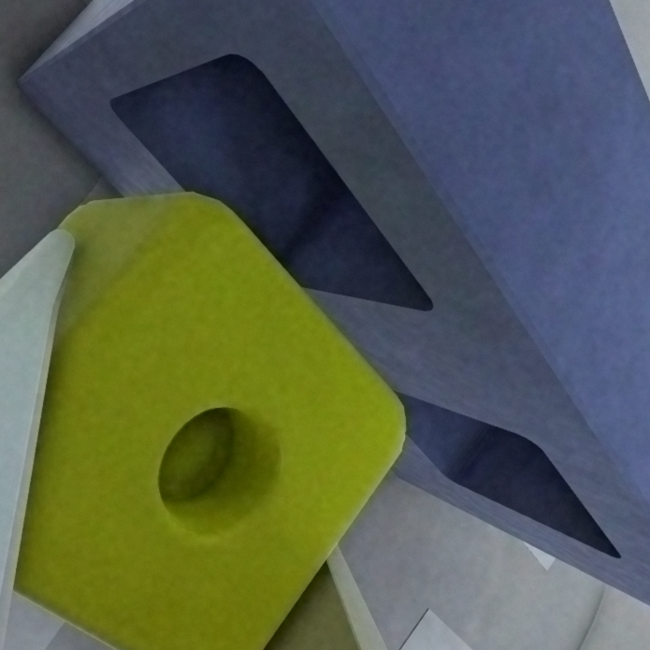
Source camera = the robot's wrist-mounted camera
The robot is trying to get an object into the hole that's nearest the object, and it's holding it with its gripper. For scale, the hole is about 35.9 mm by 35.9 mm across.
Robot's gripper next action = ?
Move the object 5.6 mm left and 4.2 mm away from the camera. Then slide it straight in.
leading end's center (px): [242, 297]
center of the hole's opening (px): [258, 199]
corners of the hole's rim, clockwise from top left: [103, 101], [244, 47], [442, 314], [266, 280]
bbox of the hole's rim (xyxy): [103, 47, 442, 314]
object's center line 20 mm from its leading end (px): [129, 439]
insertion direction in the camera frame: [0.61, -0.77, 0.16]
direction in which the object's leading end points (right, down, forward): [0.61, -0.77, 0.17]
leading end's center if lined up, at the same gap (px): [198, 273]
